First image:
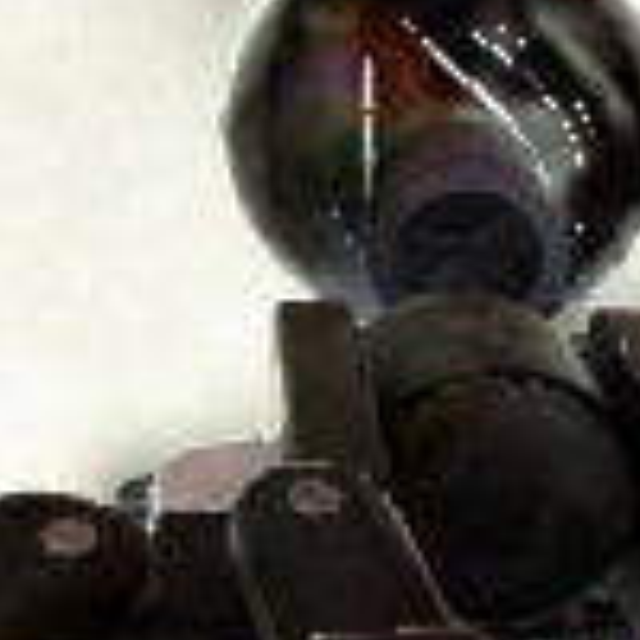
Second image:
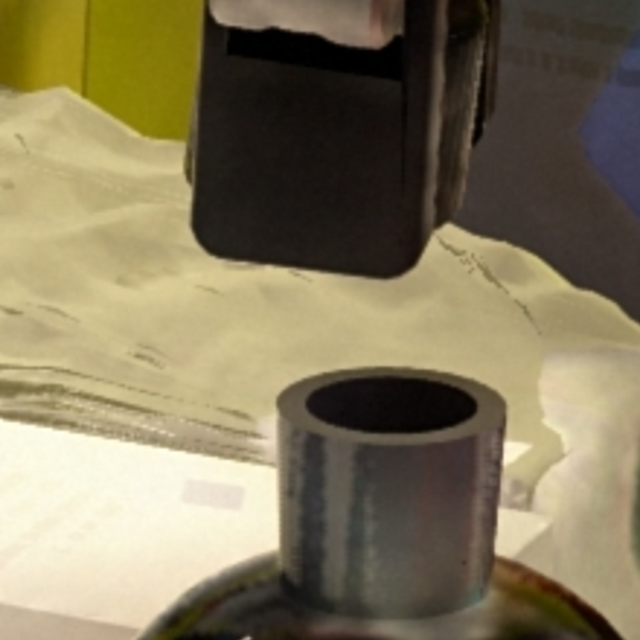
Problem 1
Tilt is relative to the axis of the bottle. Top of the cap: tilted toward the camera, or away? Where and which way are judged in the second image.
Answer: Toward
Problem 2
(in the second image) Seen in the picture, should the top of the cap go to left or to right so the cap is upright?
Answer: left
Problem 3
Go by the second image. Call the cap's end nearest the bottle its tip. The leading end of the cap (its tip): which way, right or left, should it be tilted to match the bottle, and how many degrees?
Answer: Right, 5°
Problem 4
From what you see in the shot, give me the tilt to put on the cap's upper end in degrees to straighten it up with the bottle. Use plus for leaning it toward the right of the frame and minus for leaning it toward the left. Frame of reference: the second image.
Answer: -5°
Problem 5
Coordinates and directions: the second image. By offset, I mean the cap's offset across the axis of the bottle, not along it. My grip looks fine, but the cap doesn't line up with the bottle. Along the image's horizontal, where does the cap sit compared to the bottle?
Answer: To the left of it.
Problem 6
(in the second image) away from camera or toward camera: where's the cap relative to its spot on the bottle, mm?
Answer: away from camera, 3.6 mm
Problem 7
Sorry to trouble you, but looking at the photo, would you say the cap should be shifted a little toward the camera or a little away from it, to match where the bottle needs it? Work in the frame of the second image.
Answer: toward
